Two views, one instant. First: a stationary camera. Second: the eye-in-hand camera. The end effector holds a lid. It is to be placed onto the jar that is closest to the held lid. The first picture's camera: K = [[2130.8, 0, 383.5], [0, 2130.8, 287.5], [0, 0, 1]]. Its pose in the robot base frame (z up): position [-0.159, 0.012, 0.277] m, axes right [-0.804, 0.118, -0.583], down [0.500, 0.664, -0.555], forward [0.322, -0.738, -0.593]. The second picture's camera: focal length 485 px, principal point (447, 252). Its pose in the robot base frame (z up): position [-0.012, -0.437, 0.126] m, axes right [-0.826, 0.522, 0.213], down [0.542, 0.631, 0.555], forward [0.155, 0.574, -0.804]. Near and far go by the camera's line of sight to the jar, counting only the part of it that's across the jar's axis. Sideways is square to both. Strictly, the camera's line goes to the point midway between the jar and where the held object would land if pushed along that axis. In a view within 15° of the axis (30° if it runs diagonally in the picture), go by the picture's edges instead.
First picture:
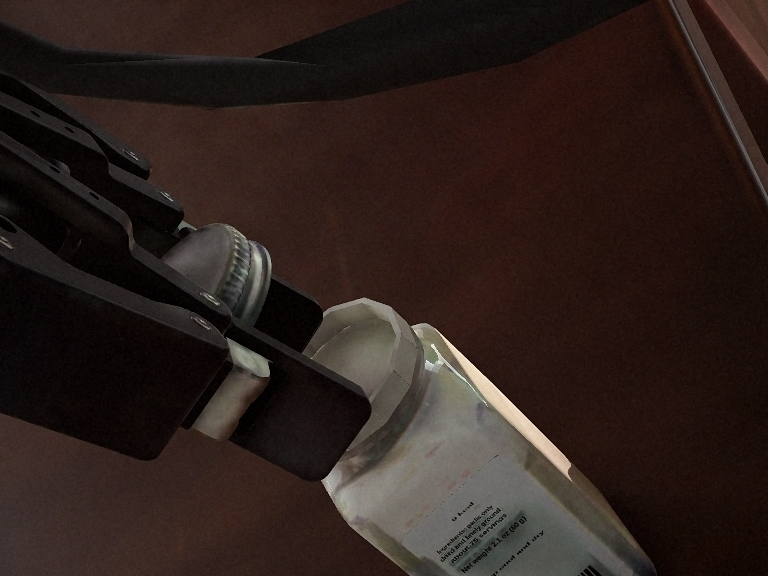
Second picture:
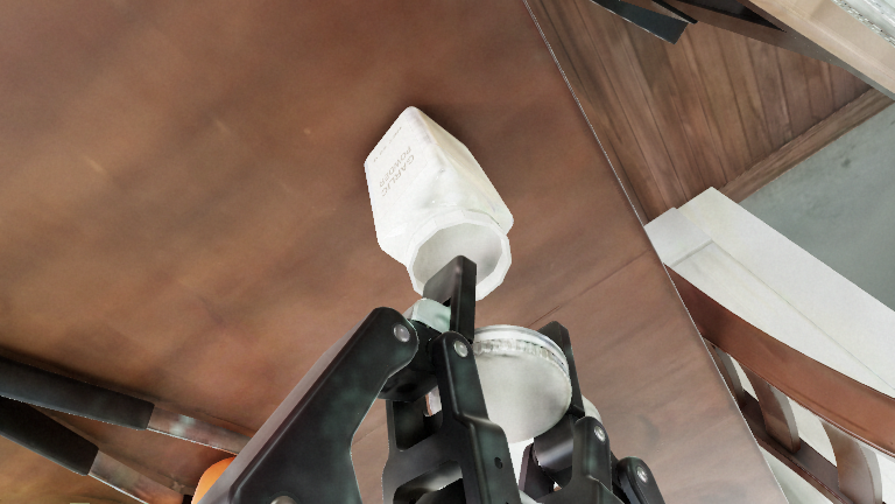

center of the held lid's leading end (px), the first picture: (201, 332)
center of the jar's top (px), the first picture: (331, 368)
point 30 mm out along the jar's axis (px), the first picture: (248, 295)
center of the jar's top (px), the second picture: (461, 265)
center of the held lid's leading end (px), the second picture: (497, 377)
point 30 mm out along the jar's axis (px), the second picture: (483, 321)
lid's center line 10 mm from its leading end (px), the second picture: (500, 402)
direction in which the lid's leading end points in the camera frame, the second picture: [-0.01, -0.54, 0.84]
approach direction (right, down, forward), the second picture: [-0.21, -0.56, 0.80]
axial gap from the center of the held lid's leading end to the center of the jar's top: 39.4 mm
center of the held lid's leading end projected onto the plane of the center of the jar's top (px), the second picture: (466, 298)
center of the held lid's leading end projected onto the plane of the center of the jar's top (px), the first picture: (314, 429)

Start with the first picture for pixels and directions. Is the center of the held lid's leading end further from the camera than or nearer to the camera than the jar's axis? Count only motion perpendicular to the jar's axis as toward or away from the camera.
nearer

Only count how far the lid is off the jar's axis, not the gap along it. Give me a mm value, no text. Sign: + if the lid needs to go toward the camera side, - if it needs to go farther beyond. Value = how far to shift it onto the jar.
-10.0

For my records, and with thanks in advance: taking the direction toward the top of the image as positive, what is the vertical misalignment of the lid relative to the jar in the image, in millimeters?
-12.5 mm

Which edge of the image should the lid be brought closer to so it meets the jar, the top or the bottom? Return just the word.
top

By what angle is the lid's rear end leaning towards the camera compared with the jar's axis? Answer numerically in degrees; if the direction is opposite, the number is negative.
-11.2

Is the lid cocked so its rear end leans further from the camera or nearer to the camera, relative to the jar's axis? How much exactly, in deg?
11.2° further

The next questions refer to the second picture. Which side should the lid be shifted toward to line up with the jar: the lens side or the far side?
the lens side
